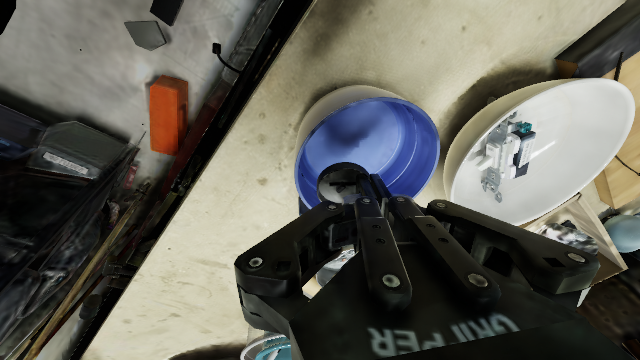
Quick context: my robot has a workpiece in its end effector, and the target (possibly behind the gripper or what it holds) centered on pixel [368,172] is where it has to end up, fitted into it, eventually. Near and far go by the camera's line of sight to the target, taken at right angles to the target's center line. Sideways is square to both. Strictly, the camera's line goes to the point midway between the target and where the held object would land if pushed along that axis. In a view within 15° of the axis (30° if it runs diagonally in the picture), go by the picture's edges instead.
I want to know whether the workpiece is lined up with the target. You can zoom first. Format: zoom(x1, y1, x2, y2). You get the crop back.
zoom(130, 0, 490, 360)
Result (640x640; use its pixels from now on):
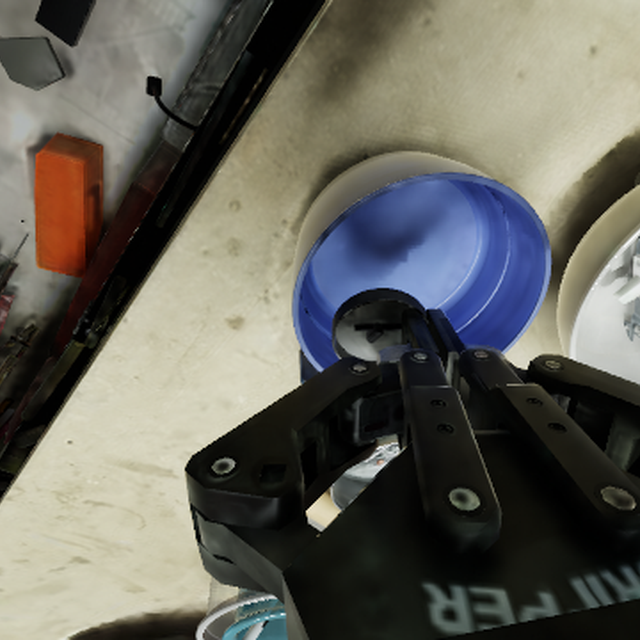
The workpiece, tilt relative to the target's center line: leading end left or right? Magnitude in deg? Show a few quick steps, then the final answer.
Leading end at [379, 326]
10 mm back along its center line: [381, 343]
If it were straight, that would be at [385, 341]
The difference has a component of 3.9 px left
At about 2.63 px/mm, that's 3.9 / 2.63 = 1.5 mm
Its rear end leans asin(1.5 / 10) = 9° that way, so its leading end points right
Final answer: 9 degrees right
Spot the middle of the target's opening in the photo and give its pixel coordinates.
[423, 305]
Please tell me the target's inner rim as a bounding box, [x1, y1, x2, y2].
[298, 181, 545, 394]
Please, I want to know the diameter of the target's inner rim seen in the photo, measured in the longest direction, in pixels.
260
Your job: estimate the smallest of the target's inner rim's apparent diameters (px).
199
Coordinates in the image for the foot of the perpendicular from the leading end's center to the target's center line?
[428, 313]
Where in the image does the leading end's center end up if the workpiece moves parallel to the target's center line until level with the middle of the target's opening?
[376, 318]
